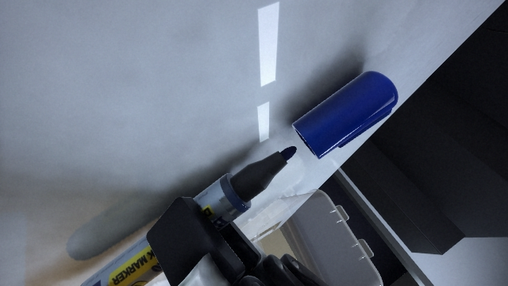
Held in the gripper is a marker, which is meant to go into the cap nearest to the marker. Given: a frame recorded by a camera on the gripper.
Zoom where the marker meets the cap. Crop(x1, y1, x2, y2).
crop(240, 100, 340, 200)
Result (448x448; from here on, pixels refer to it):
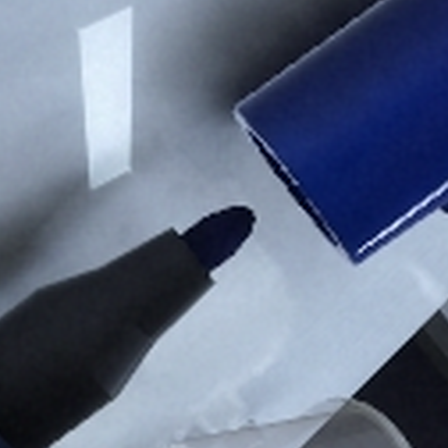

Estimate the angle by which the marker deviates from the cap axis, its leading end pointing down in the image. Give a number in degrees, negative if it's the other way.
-1

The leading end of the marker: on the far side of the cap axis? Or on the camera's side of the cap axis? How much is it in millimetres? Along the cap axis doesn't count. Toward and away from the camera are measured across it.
Unclear from this view: somewhere between 4.0 mm to the camera's side and 18.0 mm to the far side. A closer look or another angle would help.

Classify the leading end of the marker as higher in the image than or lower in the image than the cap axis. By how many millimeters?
Higher, 0.3 mm

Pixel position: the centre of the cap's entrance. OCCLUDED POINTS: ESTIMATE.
(291, 186)

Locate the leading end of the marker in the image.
(253, 210)

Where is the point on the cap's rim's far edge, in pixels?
(287, 189)

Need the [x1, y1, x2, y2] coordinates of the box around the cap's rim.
[245, 126, 339, 247]

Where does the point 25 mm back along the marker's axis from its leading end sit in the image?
(45, 365)

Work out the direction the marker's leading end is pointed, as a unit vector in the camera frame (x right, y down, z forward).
[0.79, -0.61, -0.08]

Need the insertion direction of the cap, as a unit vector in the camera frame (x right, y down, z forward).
[0.79, -0.59, -0.16]

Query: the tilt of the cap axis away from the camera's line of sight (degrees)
87 deg

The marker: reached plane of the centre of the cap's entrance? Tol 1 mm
No

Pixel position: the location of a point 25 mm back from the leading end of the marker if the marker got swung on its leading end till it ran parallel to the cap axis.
(46, 357)

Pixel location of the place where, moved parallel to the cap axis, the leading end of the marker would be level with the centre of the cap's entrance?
(288, 185)
